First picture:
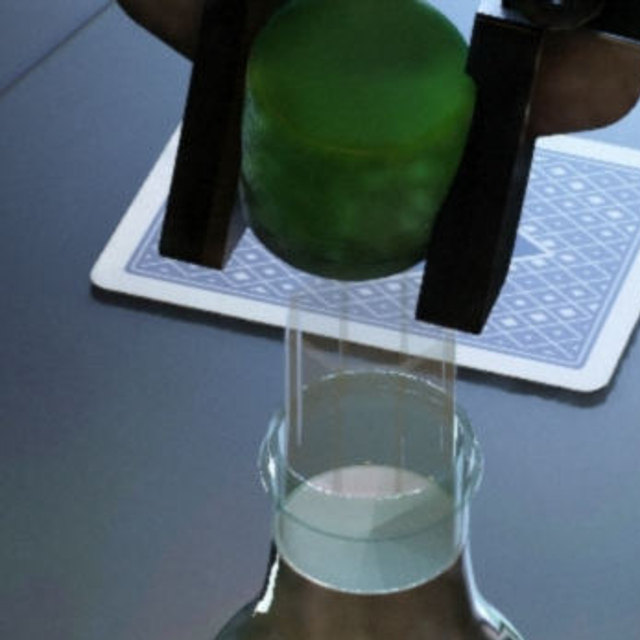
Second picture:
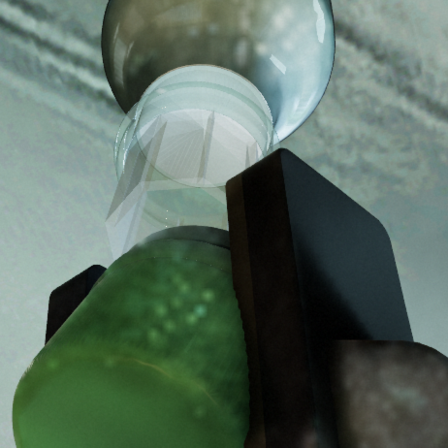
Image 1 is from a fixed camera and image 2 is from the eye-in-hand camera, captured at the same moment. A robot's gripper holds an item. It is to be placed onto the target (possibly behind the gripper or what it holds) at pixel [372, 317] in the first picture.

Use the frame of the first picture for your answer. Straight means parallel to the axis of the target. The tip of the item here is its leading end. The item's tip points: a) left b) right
a
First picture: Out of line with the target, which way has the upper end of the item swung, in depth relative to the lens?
Toward the lens
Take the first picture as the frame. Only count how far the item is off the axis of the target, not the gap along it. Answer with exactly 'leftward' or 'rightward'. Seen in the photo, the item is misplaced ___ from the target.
leftward
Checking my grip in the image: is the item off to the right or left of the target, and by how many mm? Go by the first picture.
Left, 2.6 mm
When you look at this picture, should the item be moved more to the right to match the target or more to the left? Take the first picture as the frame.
right
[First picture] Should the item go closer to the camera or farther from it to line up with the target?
Closer
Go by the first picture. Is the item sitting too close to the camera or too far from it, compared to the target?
Too far
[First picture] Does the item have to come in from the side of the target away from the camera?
Yes
